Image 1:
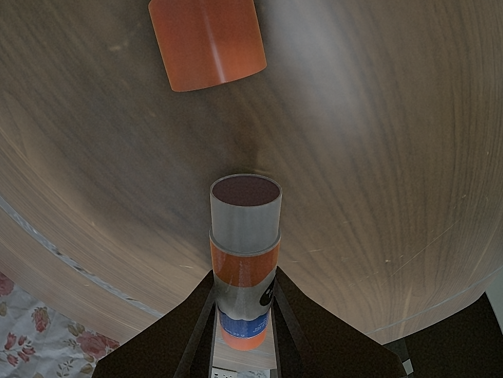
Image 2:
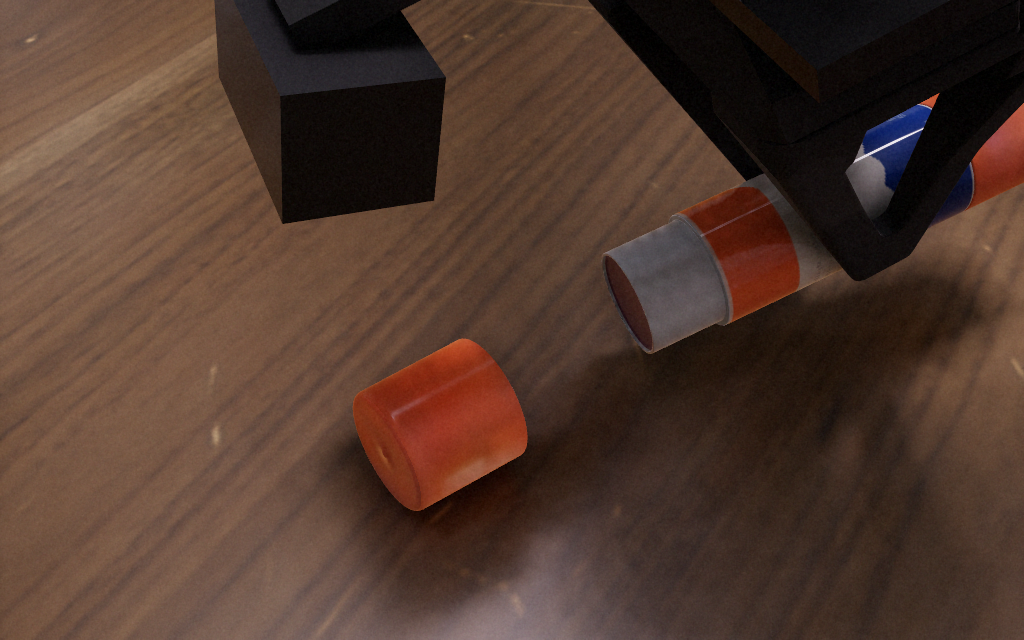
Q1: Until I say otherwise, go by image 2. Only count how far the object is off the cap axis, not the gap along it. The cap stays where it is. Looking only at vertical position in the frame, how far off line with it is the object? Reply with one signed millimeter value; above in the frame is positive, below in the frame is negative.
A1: +4 mm
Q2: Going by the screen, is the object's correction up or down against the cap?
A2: The correction is down on the screen.
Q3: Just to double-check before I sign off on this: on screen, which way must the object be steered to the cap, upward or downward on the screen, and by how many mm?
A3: Downward, 4 mm
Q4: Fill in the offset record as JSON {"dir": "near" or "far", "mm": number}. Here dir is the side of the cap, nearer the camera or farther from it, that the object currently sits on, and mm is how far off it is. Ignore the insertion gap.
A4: {"dir": "near", "mm": 5}
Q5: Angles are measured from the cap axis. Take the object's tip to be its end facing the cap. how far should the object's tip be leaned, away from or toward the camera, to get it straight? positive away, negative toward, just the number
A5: -17°
